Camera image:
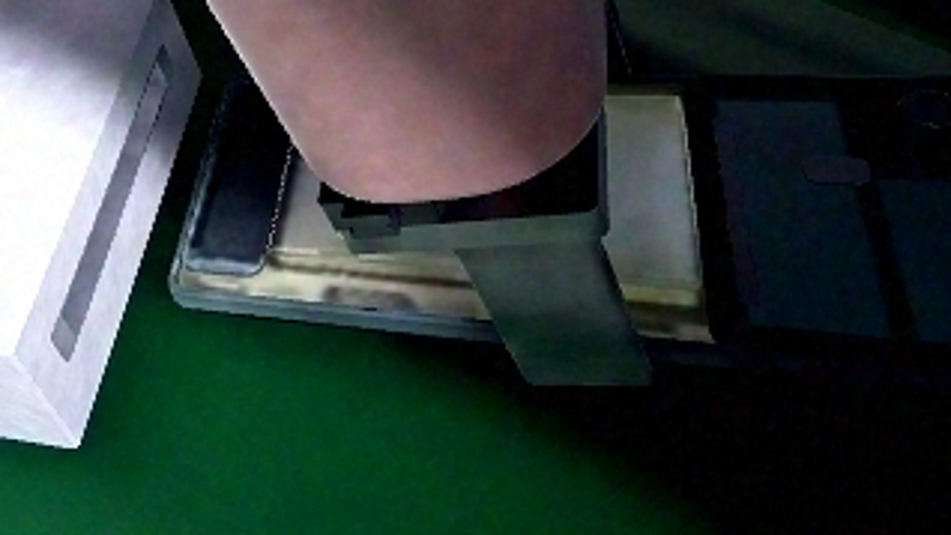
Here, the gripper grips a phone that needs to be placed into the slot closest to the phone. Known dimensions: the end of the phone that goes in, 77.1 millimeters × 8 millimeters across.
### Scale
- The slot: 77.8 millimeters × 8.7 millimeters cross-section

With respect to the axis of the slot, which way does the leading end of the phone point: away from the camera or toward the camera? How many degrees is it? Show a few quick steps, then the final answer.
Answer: If it were straight, the phone would be seen about 68° from end-on
It's seen about 73° from end-on
Its tail end leans 73 - 68 = 5° away from the camera, so its leading end points toward the camera
Final answer: Toward, 5 degrees
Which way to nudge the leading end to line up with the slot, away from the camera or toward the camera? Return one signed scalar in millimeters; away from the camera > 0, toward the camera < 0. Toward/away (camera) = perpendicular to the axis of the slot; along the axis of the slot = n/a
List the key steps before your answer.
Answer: Leading end at (200, 181), slot at (120, 187)
Gap along the axis ≈ 3.6 mm
Pushed straight in, it lands at (187, 181)
Its miss has a component of 67.3 px away from the camera
Scale that way ≈ 1.65 px/mm
Offset = 67.3 / 1.65 = 40.8 mm
Final answer: -40.8
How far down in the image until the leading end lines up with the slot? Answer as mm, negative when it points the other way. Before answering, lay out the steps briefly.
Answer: Leading end at (200, 181), slot at (120, 187)
Gap along the axis ≈ 3.6 mm
Pushed straight in, it lands at (187, 181)
Its miss has a component of 5.4 px up in the image
Scale that way ≈ 3.98 px/mm
Offset = 5.4 / 3.98 = 1.4 mm
Final answer: 1.4
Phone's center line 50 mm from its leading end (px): (400, 192)
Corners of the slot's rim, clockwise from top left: (156, 60), (167, 84), (76, 338), (60, 315)
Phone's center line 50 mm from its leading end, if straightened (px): (396, 181)
